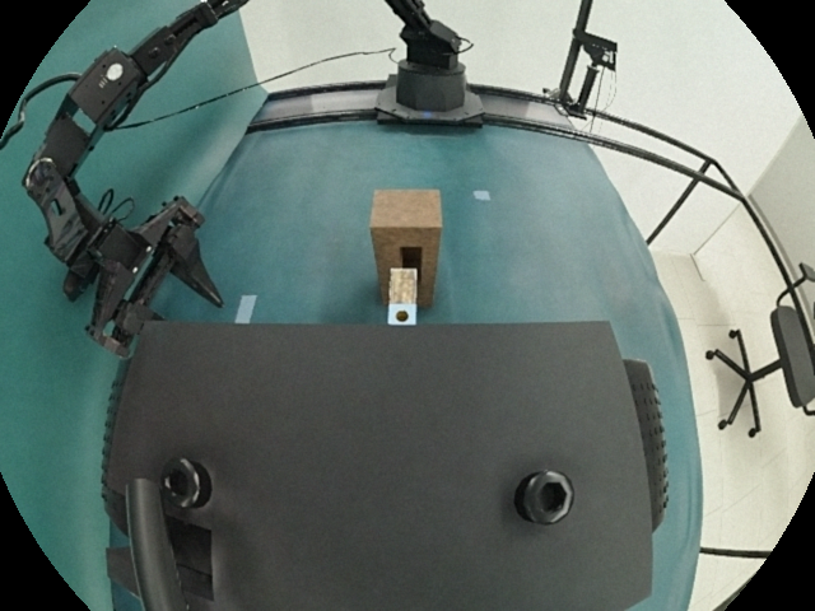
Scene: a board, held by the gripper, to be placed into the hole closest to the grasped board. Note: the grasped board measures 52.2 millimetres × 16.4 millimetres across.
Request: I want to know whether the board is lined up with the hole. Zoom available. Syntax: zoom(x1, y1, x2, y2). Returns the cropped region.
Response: zoom(320, 210, 480, 370)
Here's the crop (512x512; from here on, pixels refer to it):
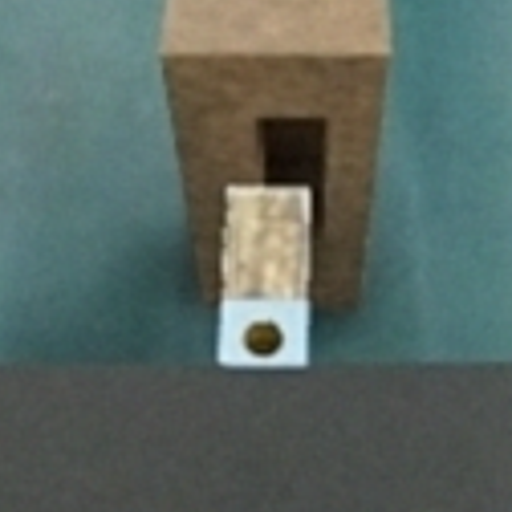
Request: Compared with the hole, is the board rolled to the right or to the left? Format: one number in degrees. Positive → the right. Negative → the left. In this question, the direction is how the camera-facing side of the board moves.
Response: +1
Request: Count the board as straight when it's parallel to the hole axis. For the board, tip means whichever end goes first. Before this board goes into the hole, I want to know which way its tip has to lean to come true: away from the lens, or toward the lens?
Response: Away from the lens
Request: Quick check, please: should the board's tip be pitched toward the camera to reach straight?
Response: No
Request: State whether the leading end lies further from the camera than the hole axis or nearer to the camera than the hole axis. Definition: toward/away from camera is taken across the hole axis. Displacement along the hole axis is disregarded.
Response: Nearer
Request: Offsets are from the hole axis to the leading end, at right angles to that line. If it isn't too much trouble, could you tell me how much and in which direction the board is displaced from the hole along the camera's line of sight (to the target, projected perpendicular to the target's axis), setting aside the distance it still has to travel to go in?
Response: 8.4 mm toward the camera
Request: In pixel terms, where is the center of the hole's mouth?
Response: (292, 183)
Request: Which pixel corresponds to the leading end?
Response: (268, 250)
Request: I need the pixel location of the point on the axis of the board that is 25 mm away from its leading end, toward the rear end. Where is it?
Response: (265, 348)
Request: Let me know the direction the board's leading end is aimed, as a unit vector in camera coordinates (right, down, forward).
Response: [0.02, -0.90, 0.44]
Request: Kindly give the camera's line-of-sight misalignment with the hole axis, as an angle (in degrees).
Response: 55°
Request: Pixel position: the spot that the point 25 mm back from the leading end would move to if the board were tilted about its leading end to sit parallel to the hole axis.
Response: (265, 347)
